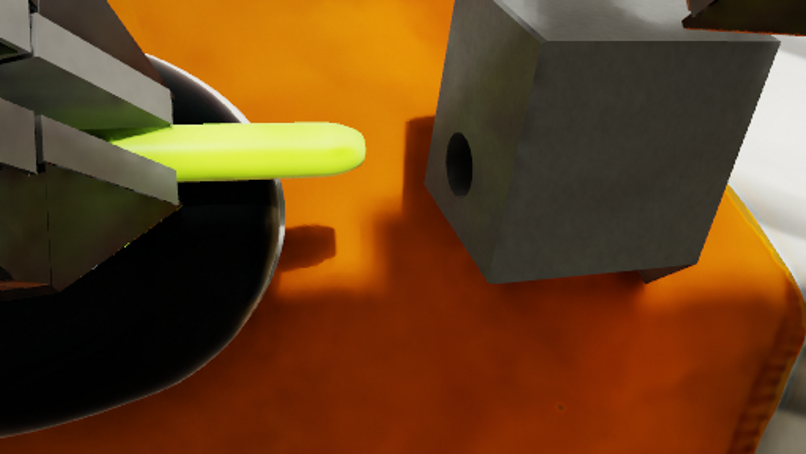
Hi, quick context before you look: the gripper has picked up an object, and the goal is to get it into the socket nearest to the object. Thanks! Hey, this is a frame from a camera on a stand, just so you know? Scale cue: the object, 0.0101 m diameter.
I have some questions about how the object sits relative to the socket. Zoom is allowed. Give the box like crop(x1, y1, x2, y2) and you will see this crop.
crop(170, 0, 540, 370)
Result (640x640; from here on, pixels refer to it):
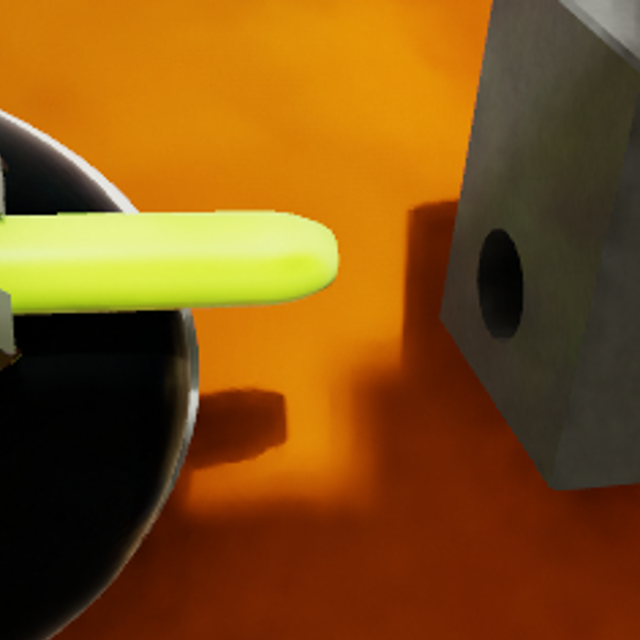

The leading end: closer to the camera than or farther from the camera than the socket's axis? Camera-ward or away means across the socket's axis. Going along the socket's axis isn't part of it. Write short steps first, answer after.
Leading end at (330, 257), socket at (499, 285)
Gap along the axis ≈ 17.4 mm
Pushed straight in, it lands at (479, 251)
Its miss has a component of 18.6 px farther from the camera
Scale that way ≈ 3.56 px/mm
Offset = 18.6 / 3.56 = 5.2 mm
Answer: Farther

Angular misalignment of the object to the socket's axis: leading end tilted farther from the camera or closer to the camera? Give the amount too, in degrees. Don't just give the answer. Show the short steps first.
If it were straight, the object would be seen about 73° from end-on
It's seen about 72° from end-on
Its back end leans 73 - 72 = 1° closer to the camera, so its leading end points farther from the camera
Answer: Farther, 1 deg

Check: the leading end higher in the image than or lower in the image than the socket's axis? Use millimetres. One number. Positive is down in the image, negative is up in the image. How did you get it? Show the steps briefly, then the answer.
Leading end at (330, 257), socket at (499, 285)
Gap along the axis ≈ 17.4 mm
Pushed straight in, it lands at (479, 251)
Its miss has a component of 35.5 px up in the image
Scale that way ≈ 9.13 px/mm
Offset = 35.5 / 9.13 = 3.9 mm
Answer: -3.9

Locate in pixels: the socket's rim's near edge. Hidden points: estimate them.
(523, 285)

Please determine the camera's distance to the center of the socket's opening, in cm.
16.8 cm

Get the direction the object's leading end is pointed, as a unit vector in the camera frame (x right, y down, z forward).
[0.93, -0.05, 0.35]

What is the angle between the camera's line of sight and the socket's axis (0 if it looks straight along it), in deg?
67 deg

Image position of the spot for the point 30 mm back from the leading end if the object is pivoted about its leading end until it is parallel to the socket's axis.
(47, 268)
